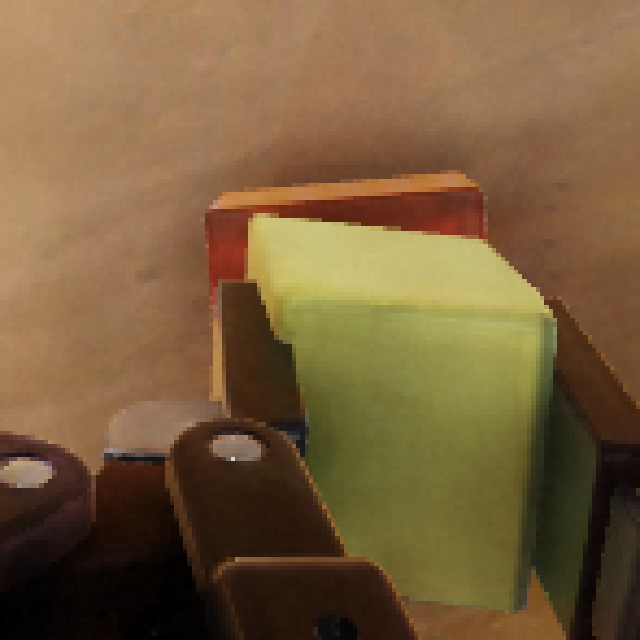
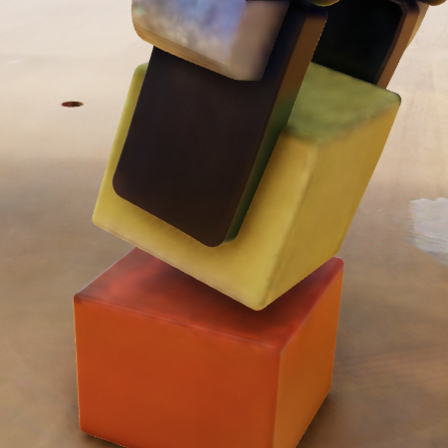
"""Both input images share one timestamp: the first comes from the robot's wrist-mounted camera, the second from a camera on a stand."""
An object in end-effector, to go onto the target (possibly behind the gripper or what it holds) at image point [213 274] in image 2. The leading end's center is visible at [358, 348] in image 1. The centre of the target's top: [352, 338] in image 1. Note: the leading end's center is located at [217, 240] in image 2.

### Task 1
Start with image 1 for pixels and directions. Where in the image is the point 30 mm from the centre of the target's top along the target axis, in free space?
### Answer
[360, 389]

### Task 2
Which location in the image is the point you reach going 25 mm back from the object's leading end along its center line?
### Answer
[371, 436]

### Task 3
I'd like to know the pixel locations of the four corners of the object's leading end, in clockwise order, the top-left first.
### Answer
[249, 213], [488, 228], [464, 481], [235, 462]

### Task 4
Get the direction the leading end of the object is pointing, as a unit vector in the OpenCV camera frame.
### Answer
[0.11, -0.21, 0.97]

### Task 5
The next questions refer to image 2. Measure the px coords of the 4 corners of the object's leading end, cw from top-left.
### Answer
[88, 224], [185, 182], [341, 256], [258, 315]

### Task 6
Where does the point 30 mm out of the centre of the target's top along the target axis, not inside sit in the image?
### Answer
[220, 106]

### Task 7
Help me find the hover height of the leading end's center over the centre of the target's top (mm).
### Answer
6 mm

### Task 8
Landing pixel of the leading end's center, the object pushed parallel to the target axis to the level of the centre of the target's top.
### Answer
[215, 273]

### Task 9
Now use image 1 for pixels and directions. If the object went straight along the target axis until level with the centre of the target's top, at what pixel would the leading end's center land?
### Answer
[356, 338]

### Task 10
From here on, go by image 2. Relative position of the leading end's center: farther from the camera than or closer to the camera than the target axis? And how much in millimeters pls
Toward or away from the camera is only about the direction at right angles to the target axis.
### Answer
0 mm

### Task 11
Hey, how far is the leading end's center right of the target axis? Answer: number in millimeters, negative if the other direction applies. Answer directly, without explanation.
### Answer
0

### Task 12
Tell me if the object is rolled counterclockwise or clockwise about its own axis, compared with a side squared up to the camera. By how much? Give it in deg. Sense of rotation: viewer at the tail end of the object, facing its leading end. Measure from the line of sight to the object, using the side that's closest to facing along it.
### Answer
clockwise, 26°

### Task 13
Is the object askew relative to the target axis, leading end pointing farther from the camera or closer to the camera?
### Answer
farther

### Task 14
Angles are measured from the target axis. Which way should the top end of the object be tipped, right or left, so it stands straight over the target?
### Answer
It should be tipped left.

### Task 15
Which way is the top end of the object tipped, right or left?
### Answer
It's tipped right.

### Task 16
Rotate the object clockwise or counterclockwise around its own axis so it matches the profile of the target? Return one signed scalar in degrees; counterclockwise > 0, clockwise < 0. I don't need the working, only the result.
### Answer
+9

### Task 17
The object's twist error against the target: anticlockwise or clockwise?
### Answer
The twist error is clockwise.
